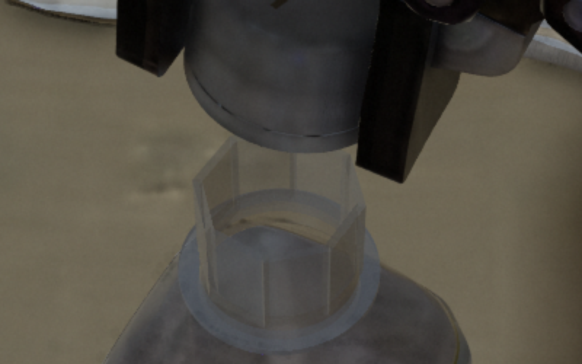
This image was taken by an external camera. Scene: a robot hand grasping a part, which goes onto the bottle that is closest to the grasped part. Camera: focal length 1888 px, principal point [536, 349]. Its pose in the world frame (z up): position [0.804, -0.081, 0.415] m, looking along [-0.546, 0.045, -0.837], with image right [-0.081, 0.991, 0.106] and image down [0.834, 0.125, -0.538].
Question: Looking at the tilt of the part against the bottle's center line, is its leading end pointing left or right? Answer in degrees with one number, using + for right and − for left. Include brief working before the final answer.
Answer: Leading end at [295, 67]
10 mm back along its center line: [302, 20]
If it were straight, that would be at [295, 20]
The difference has a component of 7.1 px right
At about 7.11 px/mm, that's 7.1 / 7.11 = 1.0 mm
Its tail end leans asin(1.0 / 10) = 6° that way, so its leading end points left
So: -6

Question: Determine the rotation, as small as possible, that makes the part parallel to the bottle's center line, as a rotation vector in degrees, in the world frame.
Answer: [6, 1, 0]

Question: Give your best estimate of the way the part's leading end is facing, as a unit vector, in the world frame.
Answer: [0.01, -0.10, -0.99]

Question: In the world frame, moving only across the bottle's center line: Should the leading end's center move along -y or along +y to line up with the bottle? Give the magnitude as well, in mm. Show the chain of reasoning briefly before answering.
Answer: Move right ≈ -2.4 mm, along [-0.16, 0.99, 0.00]
Move to the far side ≈ -6.1 mm, along [-0.99, -0.16, 0.00]
y: -2.4 × 0.99 + -6.1 × -0.16 = -1.4 mm
So: 1.4 mm -y

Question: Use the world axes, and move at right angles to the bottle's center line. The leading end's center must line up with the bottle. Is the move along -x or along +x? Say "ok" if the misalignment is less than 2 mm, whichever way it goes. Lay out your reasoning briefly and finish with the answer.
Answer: Move right ≈ -2.4 mm, along [-0.16, 0.99, 0.00]
Move to the far side ≈ -6.1 mm, along [-0.99, -0.16, 0.00]
x: -2.4 × -0.16 + -6.1 × -0.99 = 6.4 mm
So: +x

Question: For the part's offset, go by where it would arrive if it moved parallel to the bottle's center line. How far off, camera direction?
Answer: 6.1 mm too far from the camera.

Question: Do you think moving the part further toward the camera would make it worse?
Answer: No
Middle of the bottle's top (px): [280, 192]
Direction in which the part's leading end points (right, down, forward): [-0.21, 0.53, 0.82]
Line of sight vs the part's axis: 41°
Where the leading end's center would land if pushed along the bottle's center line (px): [295, 161]
